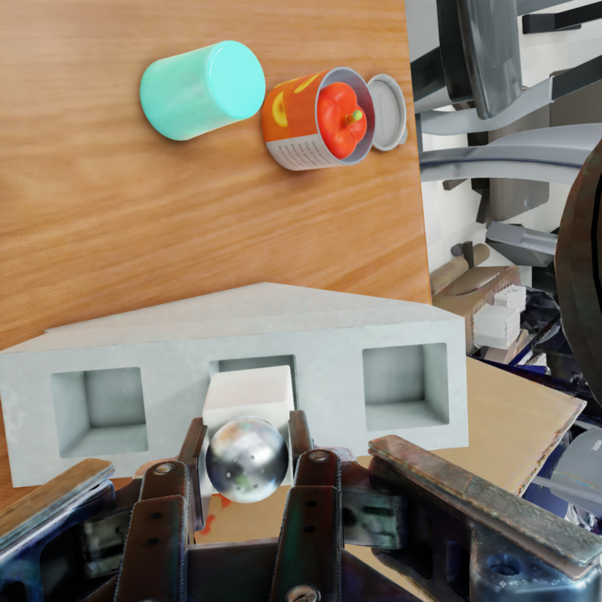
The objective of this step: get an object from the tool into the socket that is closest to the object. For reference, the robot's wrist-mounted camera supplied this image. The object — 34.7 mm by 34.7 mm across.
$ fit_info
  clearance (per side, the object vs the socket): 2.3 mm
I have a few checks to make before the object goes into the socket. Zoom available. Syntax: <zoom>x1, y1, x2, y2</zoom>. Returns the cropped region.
<zoom>120, 300, 360, 540</zoom>
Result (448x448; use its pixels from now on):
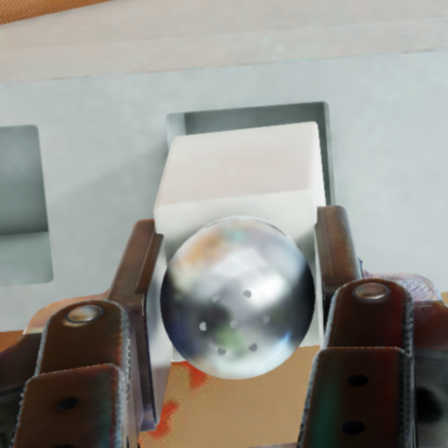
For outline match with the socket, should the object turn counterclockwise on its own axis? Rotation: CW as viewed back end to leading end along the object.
No
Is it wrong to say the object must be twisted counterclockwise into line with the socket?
Yes
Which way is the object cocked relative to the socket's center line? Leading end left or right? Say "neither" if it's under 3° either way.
neither
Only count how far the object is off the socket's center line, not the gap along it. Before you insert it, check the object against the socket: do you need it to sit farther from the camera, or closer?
Closer
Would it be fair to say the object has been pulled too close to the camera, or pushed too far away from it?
pushed
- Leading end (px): [252, 200]
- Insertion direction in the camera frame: [-0.06, -0.11, 0.99]
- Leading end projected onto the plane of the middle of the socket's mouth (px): [252, 195]
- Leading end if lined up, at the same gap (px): [252, 190]
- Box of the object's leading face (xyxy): [171, 120, 331, 279]
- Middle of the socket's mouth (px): [253, 186]
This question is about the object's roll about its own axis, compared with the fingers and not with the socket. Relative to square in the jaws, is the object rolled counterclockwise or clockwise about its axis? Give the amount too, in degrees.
Counterclockwise, 2°
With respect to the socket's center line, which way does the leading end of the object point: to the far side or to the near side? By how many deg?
Far side, 4°
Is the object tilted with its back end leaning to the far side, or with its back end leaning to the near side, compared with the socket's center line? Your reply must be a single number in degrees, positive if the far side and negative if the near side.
-4
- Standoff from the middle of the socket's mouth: 3.5 mm
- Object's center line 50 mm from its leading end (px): [243, 264]
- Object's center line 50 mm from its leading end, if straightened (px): [244, 284]
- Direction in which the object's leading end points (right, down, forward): [-0.06, -0.03, 1.00]
